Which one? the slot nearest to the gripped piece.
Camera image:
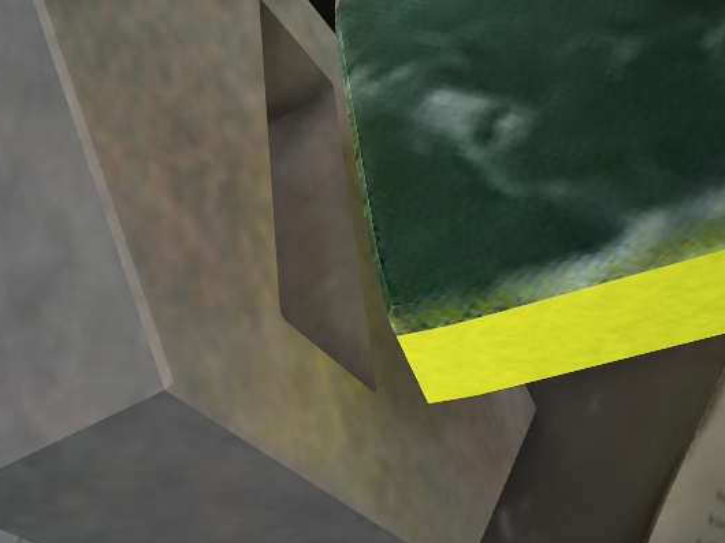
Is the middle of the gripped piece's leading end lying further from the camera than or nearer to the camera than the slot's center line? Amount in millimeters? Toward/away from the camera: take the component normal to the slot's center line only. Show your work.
Leading end at (371, 183), slot at (312, 177)
Gap along the axis ≈ 9.8 mm
Pushed straight in, it lands at (321, 210)
Its miss has a component of 7.0 px nearer to the camera
Scale that way ≈ 2.05 px/mm
Offset = 7.0 / 2.05 = 3.4 mm
Final answer: nearer, 3.4 mm

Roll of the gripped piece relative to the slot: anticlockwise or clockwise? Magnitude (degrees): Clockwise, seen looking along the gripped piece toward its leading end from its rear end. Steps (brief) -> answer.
Across its leading end, its midline runs from (348, 130) to (391, 231)
Matched to the slot, that would run from (348, 131) to (391, 230)
So it's rolled about 1° clockwise
Final answer: clockwise, 1 deg

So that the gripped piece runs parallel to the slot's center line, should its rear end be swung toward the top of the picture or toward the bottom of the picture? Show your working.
Leading end at (371, 183)
50 mm back along its center line: (688, 82)
If it were straight, that would be at (675, 21)
The difference has a component of 63.6 px toward the bottom of the picture
At about 6.89 px/mm, that's 63.6 / 6.89 = 9.2 mm
Its rear end leans asin(9.2 / 50) = 11° that way, so its leading end points toward the top of the picture
Final answer: up

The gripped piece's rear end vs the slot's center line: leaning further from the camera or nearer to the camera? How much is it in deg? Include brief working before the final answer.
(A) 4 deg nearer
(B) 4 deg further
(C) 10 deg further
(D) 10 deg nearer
If it were straight, the gripped piece would be seen about 73° from end-on
It's seen about 83° from end-on
Its rear end leans 83 - 73 = 10° further from the camera, so its leading end points nearer to the camera
Final answer: C
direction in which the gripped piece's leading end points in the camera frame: [-0.93, 0.27, 0.25]
